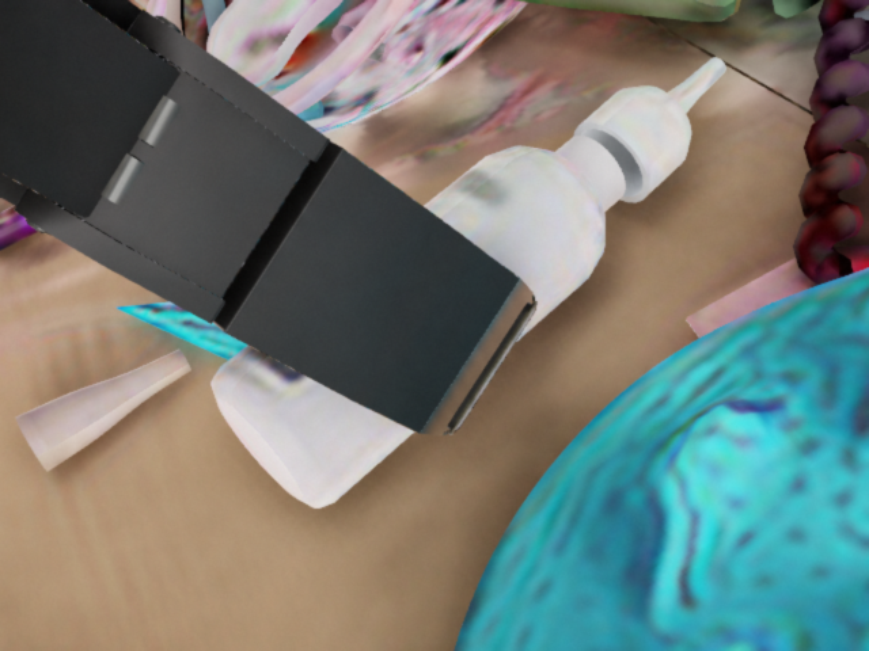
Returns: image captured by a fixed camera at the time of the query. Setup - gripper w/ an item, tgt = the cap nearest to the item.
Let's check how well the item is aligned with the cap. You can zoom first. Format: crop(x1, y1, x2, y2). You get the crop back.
crop(450, 70, 660, 280)
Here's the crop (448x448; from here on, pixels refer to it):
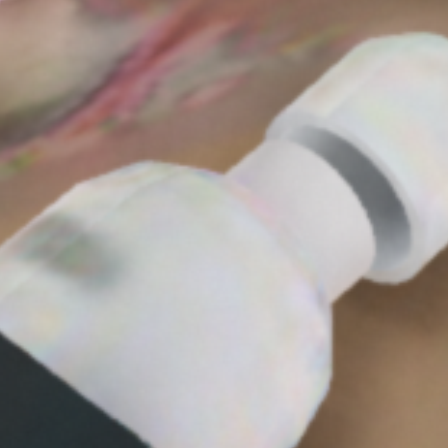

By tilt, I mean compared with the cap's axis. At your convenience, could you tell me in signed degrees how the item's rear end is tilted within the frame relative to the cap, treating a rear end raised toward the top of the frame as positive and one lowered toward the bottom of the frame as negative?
+1.9°

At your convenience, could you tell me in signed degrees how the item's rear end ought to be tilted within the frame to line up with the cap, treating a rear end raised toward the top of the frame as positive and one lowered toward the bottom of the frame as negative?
-1.9°

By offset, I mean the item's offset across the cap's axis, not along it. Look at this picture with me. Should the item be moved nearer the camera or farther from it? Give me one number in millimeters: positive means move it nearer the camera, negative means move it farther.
-1.2 mm

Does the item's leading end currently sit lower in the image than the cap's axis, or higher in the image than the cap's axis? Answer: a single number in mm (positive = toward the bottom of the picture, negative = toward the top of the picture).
-1.2

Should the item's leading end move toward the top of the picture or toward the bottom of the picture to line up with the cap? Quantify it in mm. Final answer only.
down, 1.2 mm
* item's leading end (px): (311, 210)
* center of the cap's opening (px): (342, 199)
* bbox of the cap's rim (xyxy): [275, 124, 412, 271]
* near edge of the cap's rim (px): (378, 167)
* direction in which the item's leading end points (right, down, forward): [0.72, -0.61, 0.33]
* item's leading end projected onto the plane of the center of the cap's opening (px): (338, 185)
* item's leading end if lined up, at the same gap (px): (315, 223)
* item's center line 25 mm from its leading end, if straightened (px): (129, 376)
